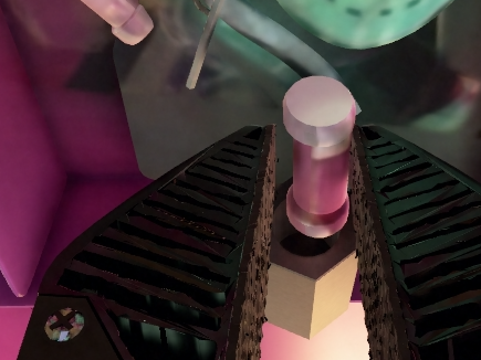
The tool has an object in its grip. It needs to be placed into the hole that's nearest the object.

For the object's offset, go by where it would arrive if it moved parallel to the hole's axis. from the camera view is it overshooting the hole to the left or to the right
to the right
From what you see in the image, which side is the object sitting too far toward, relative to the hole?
The right
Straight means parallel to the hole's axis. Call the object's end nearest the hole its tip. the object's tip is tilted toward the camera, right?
yes
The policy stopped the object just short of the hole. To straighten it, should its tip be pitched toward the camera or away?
Its tip should be pitched away from the camera.
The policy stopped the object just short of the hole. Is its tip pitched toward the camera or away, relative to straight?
Its tip is pitched toward the camera.
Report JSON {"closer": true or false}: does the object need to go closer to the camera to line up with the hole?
{"closer": true}
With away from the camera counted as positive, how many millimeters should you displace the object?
-2.1 mm
